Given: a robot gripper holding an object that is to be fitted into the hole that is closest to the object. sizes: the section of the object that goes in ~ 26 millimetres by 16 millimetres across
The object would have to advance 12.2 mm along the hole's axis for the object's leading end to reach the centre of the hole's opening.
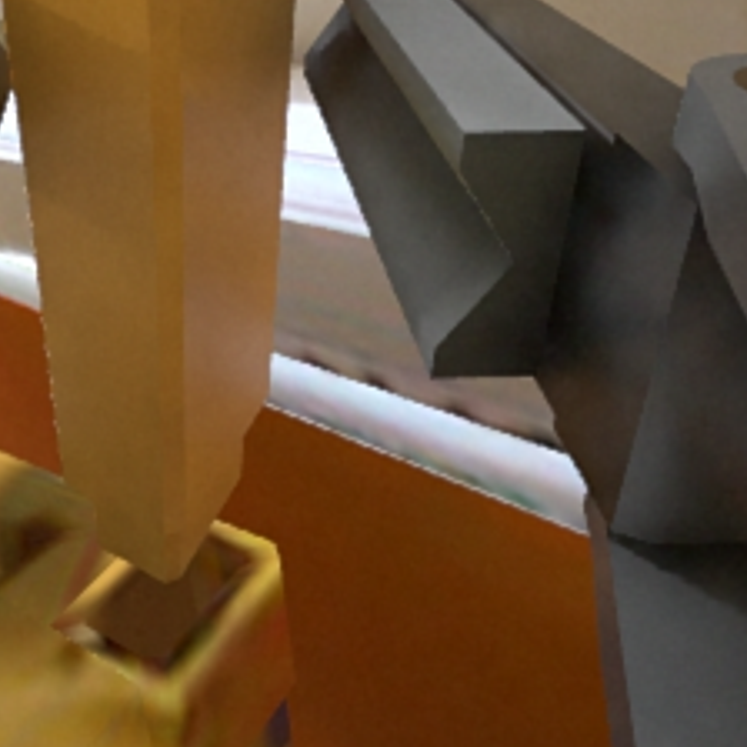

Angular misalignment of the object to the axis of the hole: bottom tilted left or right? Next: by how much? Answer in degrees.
5° left

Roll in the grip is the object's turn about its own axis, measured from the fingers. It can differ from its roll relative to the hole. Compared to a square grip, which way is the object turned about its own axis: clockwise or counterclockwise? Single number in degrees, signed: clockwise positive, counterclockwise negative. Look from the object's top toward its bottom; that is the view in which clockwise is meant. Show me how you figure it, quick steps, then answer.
Across its bottom, its midline runs from [131, 484] to [212, 524]
Square in the fingers, that would run from [124, 505] to [217, 503]
So it's rolled about 31° clockwise
Final answer: 31

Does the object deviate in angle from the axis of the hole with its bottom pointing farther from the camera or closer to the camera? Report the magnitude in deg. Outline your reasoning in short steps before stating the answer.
If it were straight, the object would be seen about 53° from end-on
It's seen about 35° from end-on
Its top leans 53 - 35 = 18° closer to the camera, so its bottom points farther from the camera
Final answer: 18° farther

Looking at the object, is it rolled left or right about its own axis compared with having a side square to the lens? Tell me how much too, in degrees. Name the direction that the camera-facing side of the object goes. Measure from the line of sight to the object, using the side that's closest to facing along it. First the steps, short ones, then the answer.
Across its bottom, its midline runs from [131, 484] to [212, 524]
Square to the camera, that would run from [124, 505] to [217, 503]
So it's rolled about 31° left
Final answer: 31° left

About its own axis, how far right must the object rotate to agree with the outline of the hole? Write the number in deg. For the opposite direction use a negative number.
-7

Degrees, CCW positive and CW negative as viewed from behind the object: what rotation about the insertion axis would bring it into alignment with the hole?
-7°

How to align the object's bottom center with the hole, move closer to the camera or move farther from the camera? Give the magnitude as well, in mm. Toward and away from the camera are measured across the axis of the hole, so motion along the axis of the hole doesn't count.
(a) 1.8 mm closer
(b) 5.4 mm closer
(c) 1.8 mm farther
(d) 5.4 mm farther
b

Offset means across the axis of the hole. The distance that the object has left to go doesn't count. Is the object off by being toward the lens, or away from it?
Away from the lens, 5.4 mm.

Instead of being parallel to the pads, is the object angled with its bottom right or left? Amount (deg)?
0°

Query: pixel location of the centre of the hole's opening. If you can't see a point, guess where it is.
[166, 587]

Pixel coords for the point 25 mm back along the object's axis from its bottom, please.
[168, 406]

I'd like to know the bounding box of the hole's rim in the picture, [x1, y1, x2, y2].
[75, 523, 251, 664]

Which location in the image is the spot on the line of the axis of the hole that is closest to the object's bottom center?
[155, 528]

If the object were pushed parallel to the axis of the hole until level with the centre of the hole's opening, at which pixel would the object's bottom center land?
[180, 561]

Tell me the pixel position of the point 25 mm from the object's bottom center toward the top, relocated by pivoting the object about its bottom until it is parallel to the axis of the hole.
[149, 377]

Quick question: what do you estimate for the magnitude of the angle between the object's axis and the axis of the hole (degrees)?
19
